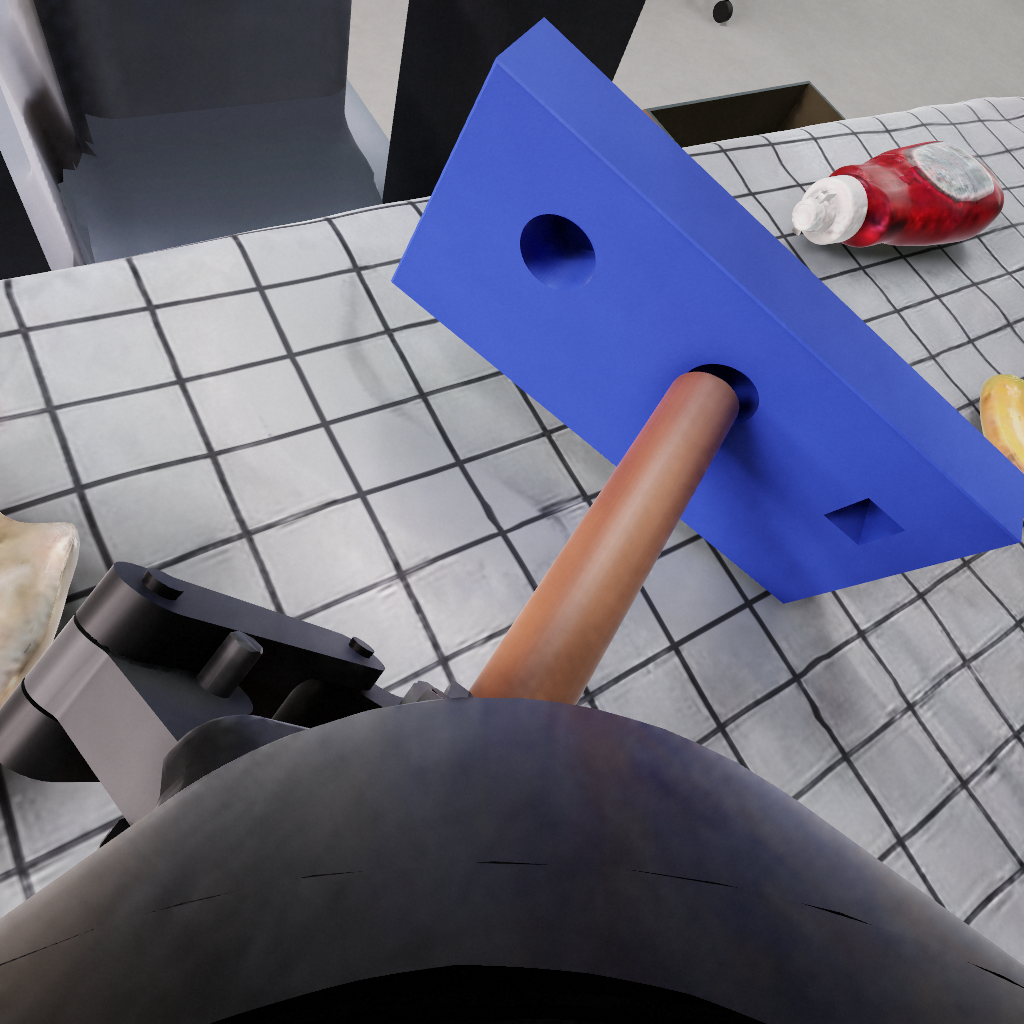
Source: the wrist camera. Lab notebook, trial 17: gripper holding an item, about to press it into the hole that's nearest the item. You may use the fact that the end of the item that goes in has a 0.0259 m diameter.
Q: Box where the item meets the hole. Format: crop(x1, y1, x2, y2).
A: crop(590, 310, 860, 580)
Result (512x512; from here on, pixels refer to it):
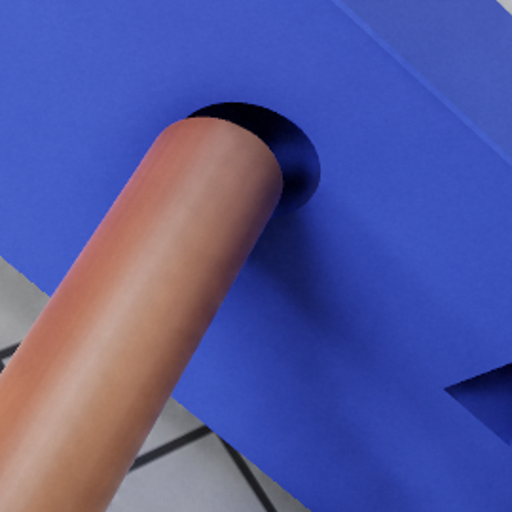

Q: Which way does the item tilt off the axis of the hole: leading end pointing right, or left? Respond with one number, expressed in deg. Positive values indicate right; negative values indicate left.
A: 4.0

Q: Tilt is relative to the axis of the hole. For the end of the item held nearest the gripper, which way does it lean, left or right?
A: left

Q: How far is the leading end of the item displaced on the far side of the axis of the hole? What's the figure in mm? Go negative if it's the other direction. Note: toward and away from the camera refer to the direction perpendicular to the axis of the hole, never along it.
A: 2

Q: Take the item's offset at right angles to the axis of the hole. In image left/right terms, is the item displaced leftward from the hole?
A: Yes

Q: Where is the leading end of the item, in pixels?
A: (217,169)

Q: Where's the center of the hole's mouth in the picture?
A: (244,162)

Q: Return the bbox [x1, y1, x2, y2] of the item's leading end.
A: [153, 113, 284, 222]

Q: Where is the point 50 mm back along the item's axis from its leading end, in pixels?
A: (110,346)

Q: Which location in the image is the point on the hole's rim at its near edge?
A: (269,109)

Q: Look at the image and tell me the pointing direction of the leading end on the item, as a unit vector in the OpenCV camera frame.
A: [0.51, -0.69, 0.51]

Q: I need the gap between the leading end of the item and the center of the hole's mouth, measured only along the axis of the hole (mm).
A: 2 mm

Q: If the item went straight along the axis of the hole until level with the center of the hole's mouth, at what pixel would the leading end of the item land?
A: (221,161)
